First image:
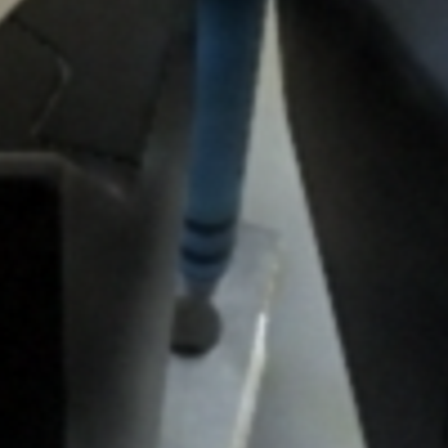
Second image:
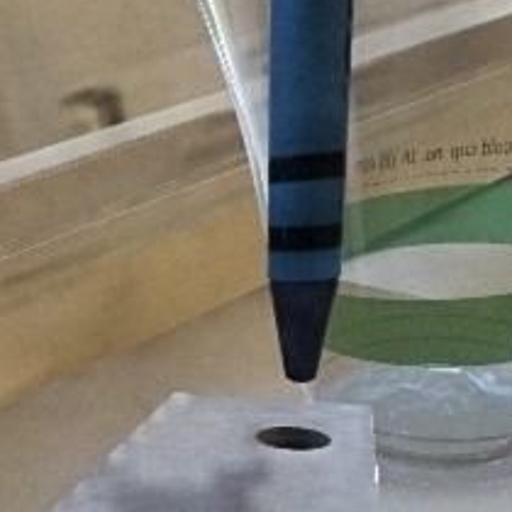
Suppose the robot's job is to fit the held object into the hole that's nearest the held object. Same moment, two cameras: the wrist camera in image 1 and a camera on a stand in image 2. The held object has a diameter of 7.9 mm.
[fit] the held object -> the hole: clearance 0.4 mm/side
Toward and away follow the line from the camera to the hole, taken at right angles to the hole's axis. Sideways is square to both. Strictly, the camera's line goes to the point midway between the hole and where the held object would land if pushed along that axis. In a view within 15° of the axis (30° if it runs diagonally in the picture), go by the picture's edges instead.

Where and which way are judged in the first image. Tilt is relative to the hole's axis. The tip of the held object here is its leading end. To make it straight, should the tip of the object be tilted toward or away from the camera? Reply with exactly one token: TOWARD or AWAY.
TOWARD
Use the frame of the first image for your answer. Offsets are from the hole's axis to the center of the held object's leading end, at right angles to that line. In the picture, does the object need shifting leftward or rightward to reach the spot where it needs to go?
It needs shifting leftward.
